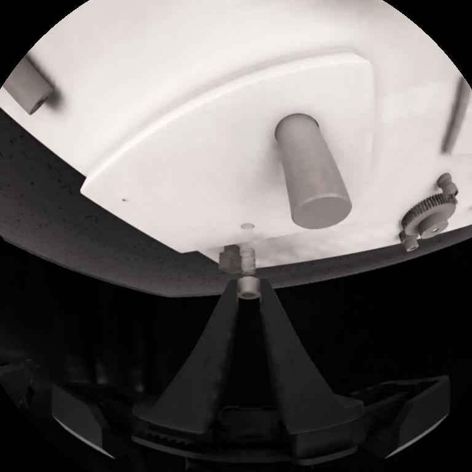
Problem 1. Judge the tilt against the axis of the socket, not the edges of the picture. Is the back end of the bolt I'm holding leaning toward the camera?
Yes.
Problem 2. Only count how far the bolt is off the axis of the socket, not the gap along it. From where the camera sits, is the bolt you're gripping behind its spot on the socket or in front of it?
In front
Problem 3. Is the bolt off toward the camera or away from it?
toward
